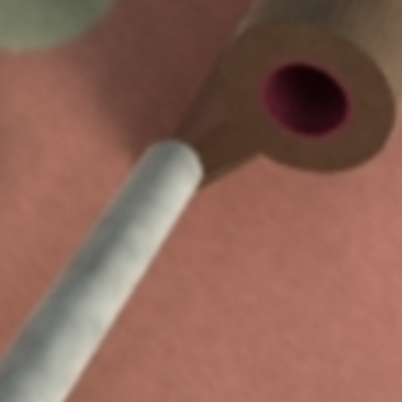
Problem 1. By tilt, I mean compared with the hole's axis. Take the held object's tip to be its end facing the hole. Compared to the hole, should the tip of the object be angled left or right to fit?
Left.
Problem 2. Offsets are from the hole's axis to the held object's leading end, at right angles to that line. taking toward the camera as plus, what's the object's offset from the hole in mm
-4.4 mm
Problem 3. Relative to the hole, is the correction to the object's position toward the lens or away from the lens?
Toward the lens
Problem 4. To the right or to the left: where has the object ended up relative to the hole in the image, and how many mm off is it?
To the left, 6.4 mm
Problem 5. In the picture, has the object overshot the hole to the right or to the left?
It has overshot to the left.
